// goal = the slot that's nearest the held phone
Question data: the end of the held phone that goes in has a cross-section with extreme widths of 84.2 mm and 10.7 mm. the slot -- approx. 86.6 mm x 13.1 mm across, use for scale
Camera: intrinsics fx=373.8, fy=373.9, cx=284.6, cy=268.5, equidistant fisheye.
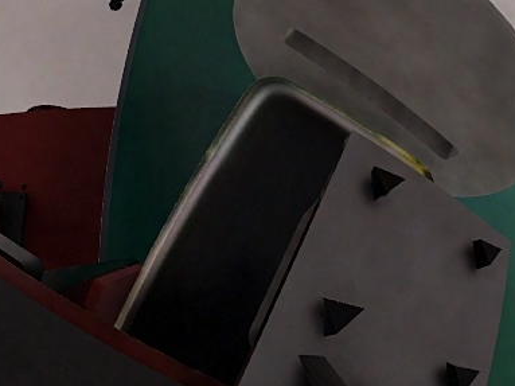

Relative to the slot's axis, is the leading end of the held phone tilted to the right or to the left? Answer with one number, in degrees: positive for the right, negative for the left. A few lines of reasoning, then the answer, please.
Leading end at [354, 123]
50 mm back along its center line: [299, 232]
If it were straight, that would be at [288, 226]
The difference has a component of 12.9 px to the right
At about 2.82 px/mm, that's 12.9 / 2.82 = 4.6 mm
Its back end leans asin(4.6 / 50) = 5° that way, so its leading end points to the left
Answer: -5
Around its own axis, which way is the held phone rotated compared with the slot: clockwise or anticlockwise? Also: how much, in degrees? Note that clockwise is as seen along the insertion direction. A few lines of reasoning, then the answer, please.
Across its leading end, its midline runs from [275, 78] to [426, 171]
Matched to the slot, that would run from [275, 78] to [426, 171]
So it's rolled about 0°
Answer: 0°
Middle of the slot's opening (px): [374, 93]
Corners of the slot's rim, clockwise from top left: [289, 25], [461, 152], [444, 160], [283, 42]
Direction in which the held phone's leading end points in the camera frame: [0.45, -0.89, 0.13]
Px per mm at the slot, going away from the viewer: 1.4
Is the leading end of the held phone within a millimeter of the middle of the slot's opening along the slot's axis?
No
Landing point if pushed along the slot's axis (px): [373, 96]
